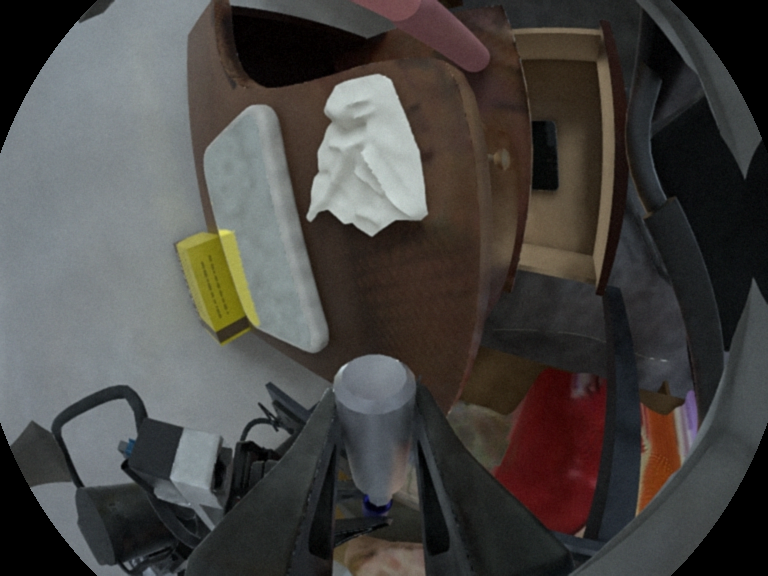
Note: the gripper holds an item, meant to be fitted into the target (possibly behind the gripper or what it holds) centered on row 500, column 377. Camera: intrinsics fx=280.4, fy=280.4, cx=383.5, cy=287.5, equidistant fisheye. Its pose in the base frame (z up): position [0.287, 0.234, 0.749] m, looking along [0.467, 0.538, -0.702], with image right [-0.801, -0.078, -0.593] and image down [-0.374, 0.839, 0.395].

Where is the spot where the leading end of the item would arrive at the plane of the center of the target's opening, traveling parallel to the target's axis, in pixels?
[378, 500]
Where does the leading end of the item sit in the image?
[379, 495]
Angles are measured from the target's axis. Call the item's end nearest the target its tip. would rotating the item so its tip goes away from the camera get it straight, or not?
yes
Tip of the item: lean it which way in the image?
Left
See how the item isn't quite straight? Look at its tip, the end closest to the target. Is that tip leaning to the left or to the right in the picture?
Right
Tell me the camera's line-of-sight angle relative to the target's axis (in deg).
16°
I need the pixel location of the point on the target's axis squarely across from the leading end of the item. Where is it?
[379, 496]
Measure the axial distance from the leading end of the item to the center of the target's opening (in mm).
10.2 mm
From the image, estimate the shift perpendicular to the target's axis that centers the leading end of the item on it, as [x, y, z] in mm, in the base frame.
[0.0, 0.0, 0.6]
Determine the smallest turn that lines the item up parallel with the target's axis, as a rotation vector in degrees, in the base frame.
[1, 0, -7]
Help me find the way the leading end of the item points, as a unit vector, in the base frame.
[-0.13, 0.99, 0.03]
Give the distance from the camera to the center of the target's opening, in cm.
18.5 cm
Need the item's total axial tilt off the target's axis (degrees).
7°
